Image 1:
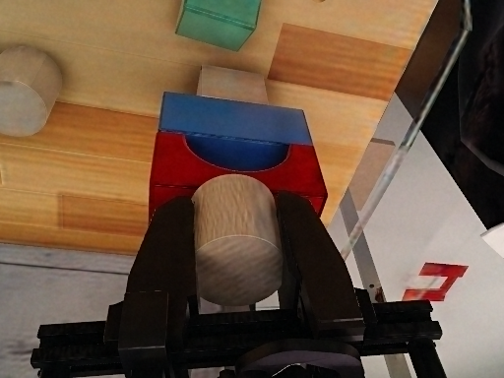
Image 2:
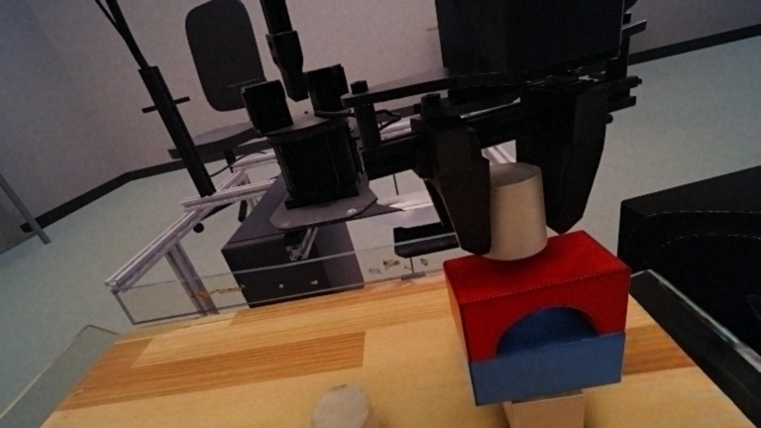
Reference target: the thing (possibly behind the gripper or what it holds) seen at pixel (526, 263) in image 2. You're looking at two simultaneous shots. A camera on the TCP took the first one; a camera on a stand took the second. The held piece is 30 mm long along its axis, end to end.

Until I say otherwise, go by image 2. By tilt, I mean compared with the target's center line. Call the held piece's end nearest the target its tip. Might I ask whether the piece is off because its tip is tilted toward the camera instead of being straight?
Yes

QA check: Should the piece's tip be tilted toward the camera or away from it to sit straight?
The tip should be tilted 5° away from the camera.

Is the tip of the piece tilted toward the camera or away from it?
toward

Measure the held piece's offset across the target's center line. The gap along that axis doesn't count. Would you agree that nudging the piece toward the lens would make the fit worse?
No

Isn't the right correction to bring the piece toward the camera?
Yes

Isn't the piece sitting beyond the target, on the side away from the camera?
Yes

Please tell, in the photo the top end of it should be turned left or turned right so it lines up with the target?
right

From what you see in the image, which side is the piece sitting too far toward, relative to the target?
The left

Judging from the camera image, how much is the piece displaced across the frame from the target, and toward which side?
6.0 mm toward the left
